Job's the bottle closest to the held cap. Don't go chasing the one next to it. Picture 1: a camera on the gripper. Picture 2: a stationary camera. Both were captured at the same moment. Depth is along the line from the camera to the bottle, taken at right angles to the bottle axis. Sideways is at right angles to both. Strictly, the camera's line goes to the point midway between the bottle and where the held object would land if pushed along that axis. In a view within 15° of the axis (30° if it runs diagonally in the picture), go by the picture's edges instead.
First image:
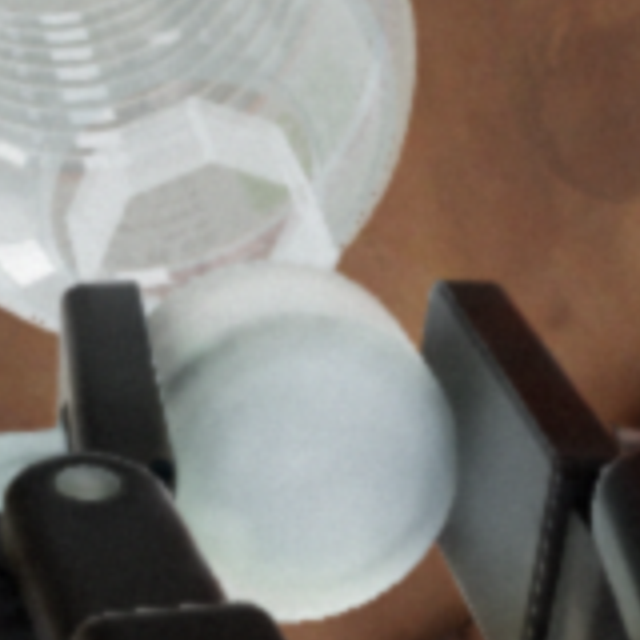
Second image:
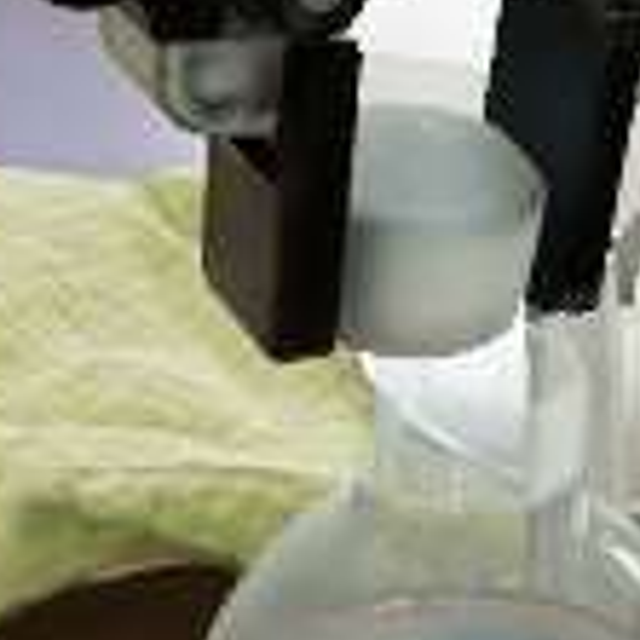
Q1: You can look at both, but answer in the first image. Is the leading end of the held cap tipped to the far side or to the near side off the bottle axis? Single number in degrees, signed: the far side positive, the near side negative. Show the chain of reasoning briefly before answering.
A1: If it were straight, the held cap would be seen about 33° from end-on
It's seen about 23° from end-on
Its rear end leans 33 - 23 = 10° to the near side, so its leading end points to the far side
Answer: 10
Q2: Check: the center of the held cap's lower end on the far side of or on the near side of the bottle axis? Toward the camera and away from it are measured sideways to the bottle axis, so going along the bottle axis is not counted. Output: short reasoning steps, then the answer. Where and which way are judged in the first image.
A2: The first image: leading end at (262, 409), bottle at (209, 267)
The second image: leading end at (395, 280), bottle at (482, 364)
Let g be the gap along the axis, d the offset away from the first image's camera, and s the offset to the right in the first image
s ≈ 0.0 mm
In the first image it looks 14.5 mm out along the axis: 0.48 g + 0.88 d = 14.5
In the second image it looks 9.1 mm out along the axis: 0.87 g + 0.29 d - 0.4 s = 9.1
Solving: g = 6.1 mm, d = 13.2 mm
Answer: far side
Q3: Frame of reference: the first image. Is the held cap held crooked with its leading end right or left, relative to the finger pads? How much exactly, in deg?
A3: 0°
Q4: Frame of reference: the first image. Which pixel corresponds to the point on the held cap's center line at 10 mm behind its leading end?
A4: (281, 448)
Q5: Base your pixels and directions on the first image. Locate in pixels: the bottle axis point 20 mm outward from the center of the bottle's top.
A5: (248, 372)
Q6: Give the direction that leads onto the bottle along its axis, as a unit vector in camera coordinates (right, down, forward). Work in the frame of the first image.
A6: [-0.05, -0.49, 0.87]
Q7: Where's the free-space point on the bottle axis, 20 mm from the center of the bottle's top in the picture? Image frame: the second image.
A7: (493, 207)
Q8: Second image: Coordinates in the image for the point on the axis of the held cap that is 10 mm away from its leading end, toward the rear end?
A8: (409, 210)
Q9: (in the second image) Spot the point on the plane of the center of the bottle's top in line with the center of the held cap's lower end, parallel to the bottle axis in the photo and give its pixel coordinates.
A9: (393, 326)
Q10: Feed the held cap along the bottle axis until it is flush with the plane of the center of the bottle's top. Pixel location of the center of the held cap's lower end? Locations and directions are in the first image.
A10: (250, 377)
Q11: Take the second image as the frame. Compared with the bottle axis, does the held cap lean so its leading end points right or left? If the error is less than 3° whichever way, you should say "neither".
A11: left
